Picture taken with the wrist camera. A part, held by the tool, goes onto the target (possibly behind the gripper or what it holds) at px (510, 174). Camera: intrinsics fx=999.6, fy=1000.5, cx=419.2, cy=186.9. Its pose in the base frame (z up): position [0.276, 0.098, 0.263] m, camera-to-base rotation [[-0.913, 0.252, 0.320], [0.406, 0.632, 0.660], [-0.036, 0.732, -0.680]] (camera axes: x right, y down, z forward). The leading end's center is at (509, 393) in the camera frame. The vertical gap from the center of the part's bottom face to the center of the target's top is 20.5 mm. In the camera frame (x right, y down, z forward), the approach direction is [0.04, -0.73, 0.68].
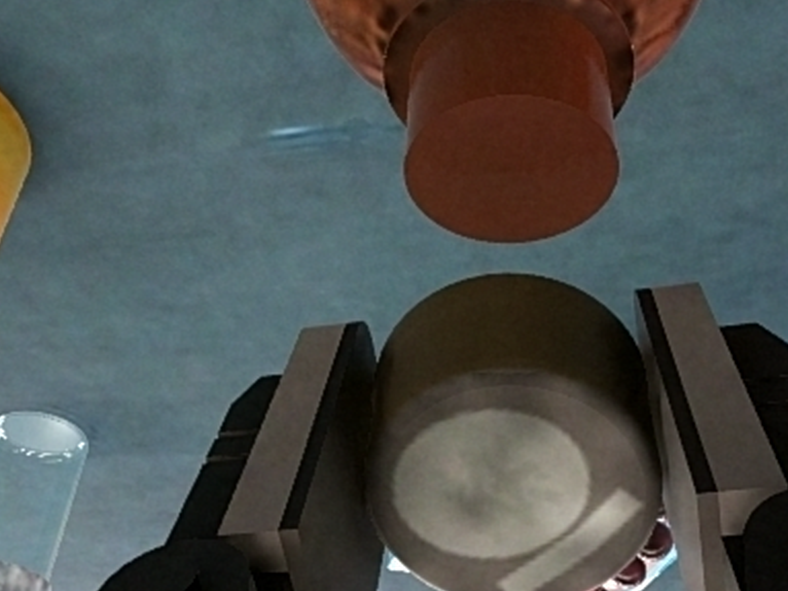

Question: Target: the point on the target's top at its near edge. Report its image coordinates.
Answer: (508, 93)
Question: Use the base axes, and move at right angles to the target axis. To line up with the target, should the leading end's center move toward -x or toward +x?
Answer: -x
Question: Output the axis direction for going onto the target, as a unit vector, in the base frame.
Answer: [0.00, 0.00, -1.00]
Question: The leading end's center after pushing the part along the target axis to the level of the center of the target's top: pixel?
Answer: (505, 252)
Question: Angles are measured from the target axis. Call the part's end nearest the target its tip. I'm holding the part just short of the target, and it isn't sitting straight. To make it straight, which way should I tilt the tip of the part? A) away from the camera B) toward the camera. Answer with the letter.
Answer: B
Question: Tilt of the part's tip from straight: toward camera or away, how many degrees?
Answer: Away, 25°
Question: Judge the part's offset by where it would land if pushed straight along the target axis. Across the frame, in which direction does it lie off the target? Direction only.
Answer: left
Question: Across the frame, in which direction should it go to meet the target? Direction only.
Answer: right
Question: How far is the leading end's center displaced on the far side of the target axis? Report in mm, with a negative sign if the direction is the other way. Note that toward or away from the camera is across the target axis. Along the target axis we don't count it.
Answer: +14.3
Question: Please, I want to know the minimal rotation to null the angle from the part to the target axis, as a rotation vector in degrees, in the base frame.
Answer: [-24, 8, 0]
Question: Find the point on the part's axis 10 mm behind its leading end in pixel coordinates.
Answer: (510, 447)
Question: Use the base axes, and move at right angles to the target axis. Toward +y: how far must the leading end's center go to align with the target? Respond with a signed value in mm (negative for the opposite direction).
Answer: -13.2
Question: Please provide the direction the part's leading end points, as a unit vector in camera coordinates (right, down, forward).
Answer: [0.07, -0.37, 0.93]
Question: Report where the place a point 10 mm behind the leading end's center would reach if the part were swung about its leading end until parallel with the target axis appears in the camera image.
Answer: (512, 475)
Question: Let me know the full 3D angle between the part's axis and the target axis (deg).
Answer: 25
